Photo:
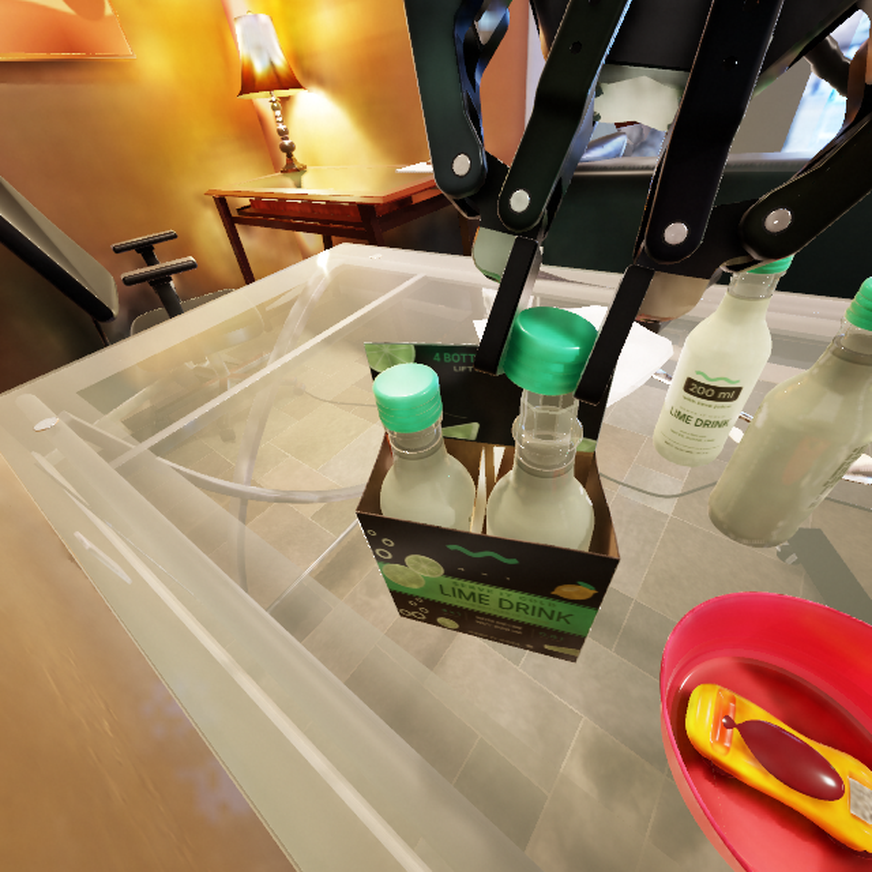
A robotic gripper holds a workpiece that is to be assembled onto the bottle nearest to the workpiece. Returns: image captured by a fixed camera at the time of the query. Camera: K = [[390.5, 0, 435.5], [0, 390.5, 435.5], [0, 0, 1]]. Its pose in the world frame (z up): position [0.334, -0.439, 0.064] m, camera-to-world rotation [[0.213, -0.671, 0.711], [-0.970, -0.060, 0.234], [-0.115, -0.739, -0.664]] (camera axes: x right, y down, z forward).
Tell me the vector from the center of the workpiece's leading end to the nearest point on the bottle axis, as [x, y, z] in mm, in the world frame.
[3.6, -3.7, 0.0]

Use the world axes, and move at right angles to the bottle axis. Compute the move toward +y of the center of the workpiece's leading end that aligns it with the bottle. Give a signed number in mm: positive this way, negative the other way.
-3.7

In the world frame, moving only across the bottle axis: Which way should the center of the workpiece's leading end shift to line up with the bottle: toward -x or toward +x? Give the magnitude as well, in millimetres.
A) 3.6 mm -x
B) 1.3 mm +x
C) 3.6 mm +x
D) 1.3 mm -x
C

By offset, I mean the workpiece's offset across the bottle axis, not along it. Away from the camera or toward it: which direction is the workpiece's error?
Toward the camera.

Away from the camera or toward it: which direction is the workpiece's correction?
Away from the camera.

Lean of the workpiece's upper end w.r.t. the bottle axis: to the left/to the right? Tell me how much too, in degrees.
Right, 12 deg

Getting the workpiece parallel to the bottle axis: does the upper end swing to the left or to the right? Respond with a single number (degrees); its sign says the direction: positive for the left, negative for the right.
12
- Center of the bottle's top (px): [550, 396]
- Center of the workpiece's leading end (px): [541, 372]
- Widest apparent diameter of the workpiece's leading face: 82 px
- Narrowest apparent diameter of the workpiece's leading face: 44 px
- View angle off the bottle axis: 54 deg
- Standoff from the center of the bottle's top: 12.2 mm
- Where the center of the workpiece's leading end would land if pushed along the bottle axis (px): [538, 402]
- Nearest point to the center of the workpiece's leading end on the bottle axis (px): [553, 366]
